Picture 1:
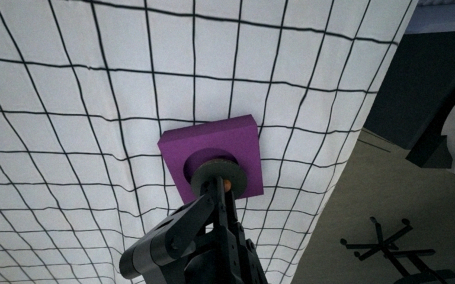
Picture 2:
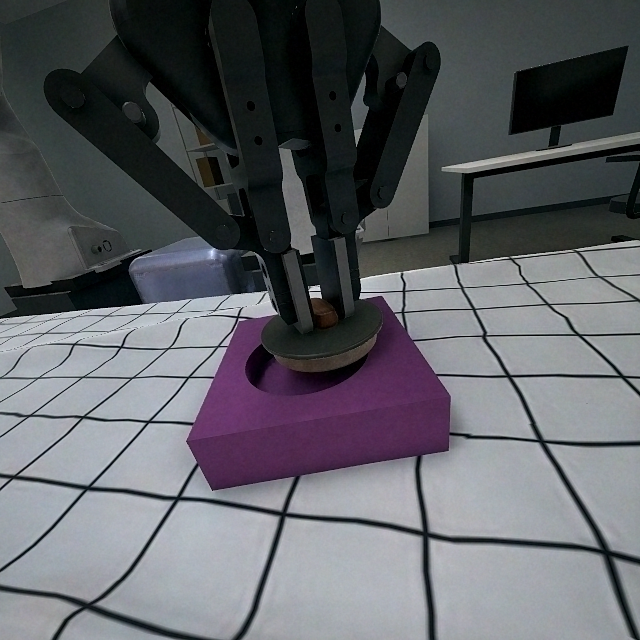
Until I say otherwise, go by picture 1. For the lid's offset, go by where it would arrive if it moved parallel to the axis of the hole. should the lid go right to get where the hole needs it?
no
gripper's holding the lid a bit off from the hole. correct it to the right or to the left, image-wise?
to the left
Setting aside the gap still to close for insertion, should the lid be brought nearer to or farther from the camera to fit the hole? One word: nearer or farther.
nearer
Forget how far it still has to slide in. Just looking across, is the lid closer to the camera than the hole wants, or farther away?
farther away
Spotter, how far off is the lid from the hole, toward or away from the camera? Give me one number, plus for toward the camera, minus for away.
-8.4 mm
